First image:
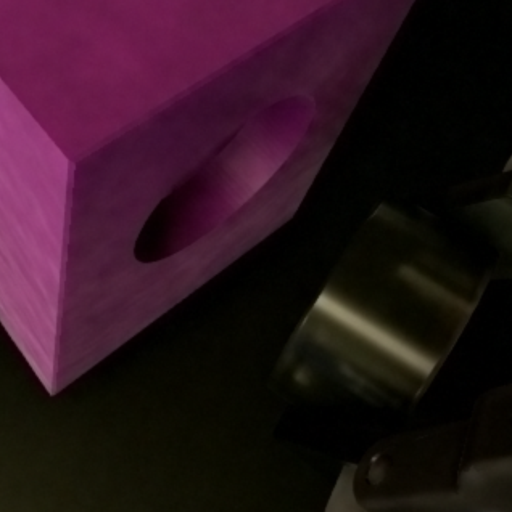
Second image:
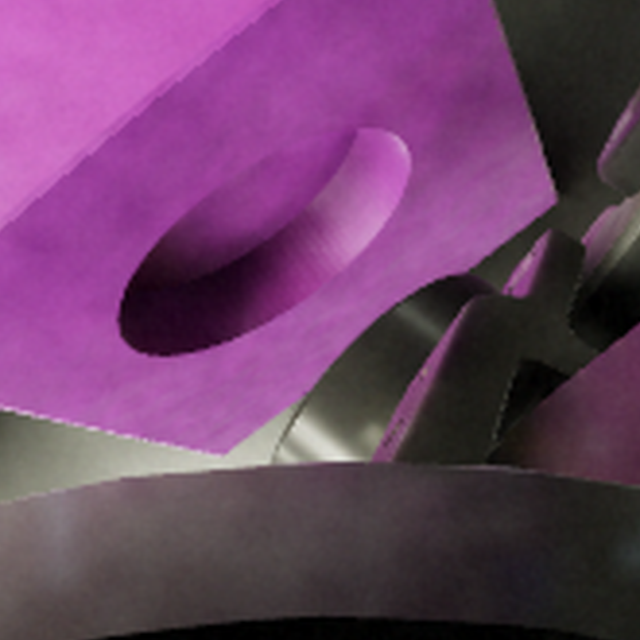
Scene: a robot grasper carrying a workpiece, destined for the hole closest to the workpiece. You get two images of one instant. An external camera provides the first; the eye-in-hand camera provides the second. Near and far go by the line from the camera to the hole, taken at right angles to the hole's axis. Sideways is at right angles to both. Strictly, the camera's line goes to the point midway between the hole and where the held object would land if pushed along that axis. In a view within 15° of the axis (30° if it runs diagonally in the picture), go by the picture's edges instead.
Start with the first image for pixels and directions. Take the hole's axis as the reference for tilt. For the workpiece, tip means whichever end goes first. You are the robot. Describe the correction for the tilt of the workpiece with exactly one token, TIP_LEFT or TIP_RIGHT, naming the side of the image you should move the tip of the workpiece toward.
TIP_RIGHT
